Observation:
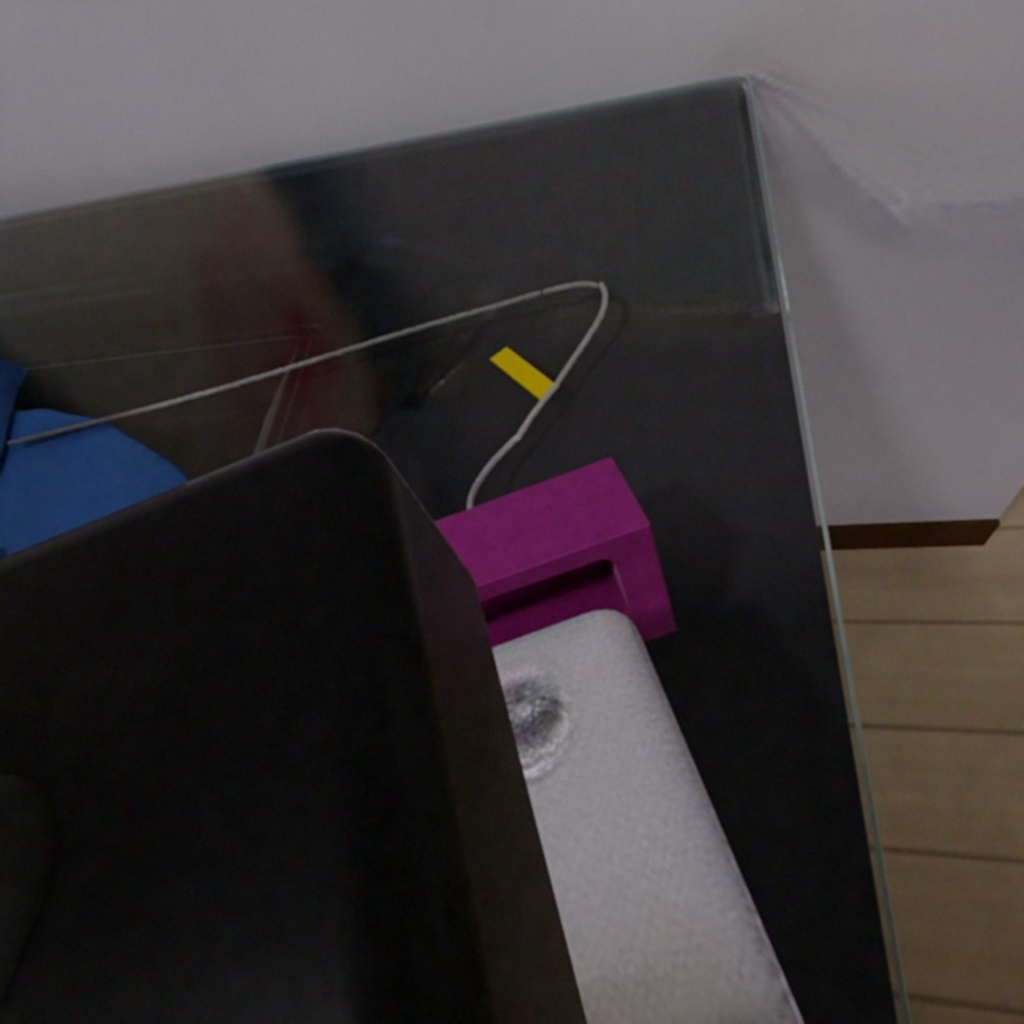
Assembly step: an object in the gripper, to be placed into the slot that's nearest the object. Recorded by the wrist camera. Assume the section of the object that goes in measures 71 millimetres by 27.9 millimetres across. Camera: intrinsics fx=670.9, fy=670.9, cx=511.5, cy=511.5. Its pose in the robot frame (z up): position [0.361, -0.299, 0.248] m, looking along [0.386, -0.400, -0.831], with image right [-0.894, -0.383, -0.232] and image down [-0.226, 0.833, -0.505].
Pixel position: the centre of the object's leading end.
[524, 659]

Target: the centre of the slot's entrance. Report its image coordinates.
[525, 621]

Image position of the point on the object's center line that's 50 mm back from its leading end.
[560, 812]

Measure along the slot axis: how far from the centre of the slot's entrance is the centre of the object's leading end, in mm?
33 mm

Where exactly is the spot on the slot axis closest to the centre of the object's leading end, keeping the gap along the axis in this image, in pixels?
[542, 689]

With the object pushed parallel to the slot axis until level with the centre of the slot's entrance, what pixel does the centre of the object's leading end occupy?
[508, 591]

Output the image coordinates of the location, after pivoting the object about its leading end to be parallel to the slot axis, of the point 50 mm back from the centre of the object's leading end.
[558, 803]

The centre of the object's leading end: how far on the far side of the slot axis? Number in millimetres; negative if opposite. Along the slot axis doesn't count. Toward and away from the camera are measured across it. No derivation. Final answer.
-16

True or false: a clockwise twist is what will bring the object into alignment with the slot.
True

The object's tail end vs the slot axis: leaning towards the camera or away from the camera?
away

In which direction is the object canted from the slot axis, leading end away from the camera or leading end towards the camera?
towards

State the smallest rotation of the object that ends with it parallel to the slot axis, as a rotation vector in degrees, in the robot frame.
[4, 3, 1]

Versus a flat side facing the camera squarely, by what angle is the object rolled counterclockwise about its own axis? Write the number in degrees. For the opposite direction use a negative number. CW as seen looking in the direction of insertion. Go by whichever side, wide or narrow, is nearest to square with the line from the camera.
10.0
